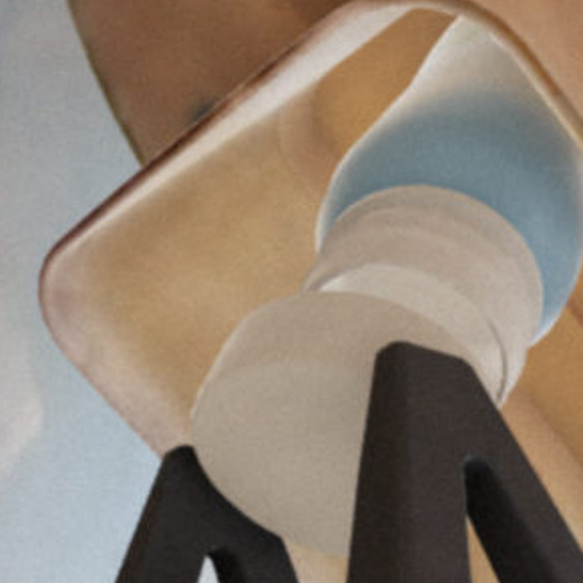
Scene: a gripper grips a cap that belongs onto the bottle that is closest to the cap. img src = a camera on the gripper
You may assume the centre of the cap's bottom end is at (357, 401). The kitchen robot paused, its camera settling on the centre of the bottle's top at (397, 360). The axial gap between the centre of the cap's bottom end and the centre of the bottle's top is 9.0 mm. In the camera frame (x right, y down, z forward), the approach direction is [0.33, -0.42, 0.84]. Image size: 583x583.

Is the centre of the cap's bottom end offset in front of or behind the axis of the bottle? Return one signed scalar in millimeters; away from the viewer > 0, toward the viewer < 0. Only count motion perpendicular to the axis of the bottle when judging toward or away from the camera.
2.6
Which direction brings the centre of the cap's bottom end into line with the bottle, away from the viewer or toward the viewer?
toward
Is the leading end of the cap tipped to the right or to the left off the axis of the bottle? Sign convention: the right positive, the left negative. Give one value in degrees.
-4
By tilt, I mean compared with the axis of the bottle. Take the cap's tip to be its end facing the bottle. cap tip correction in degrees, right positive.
4
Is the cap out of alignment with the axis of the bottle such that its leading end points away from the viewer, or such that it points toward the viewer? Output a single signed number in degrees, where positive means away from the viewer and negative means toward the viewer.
-6
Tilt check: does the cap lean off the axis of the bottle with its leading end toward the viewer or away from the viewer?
toward
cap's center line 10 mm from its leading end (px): (338, 452)
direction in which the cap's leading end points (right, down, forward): [0.30, -0.53, 0.79]
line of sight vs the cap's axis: 48 degrees
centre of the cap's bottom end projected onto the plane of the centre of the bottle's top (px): (375, 365)
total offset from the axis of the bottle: 3.7 mm
